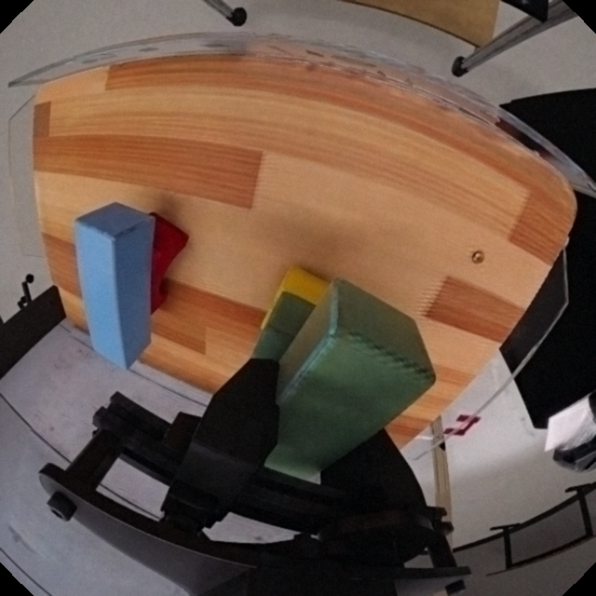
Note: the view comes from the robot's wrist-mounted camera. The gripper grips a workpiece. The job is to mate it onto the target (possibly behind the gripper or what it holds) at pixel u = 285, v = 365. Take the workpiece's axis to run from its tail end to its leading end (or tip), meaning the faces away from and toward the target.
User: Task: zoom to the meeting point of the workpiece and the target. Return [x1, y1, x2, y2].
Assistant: [180, 200, 450, 470]
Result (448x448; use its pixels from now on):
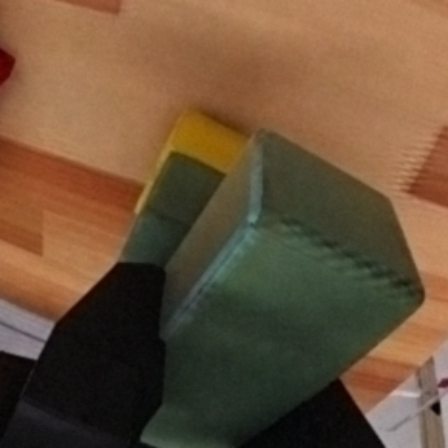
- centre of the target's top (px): [175, 274]
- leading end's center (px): [214, 306]
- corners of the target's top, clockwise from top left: [133, 208], [256, 258], [210, 327], [106, 286]
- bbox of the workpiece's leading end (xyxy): [93, 119, 392, 408]
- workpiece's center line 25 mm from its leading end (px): [201, 397]
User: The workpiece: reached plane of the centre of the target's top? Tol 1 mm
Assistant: no
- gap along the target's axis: 7.9 mm
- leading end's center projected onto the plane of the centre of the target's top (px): [220, 282]
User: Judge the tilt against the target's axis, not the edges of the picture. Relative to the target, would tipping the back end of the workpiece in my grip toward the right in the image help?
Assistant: No
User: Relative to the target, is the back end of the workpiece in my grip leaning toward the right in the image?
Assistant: Yes
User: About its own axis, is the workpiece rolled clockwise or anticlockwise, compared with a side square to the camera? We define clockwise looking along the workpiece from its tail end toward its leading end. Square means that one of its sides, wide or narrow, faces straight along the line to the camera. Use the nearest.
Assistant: clockwise
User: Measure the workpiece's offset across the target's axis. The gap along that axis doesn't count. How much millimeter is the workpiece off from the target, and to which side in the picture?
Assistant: 10.9 mm to the right
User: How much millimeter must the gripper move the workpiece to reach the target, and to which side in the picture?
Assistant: 10.9 mm to the left
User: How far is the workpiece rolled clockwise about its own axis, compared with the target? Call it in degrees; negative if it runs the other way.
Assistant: 7.6
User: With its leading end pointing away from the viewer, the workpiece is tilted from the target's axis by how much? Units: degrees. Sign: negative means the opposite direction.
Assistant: 5.1
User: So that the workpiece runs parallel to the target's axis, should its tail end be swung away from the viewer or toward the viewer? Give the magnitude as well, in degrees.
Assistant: away, 5.1 degrees
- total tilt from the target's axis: 6.1 degrees
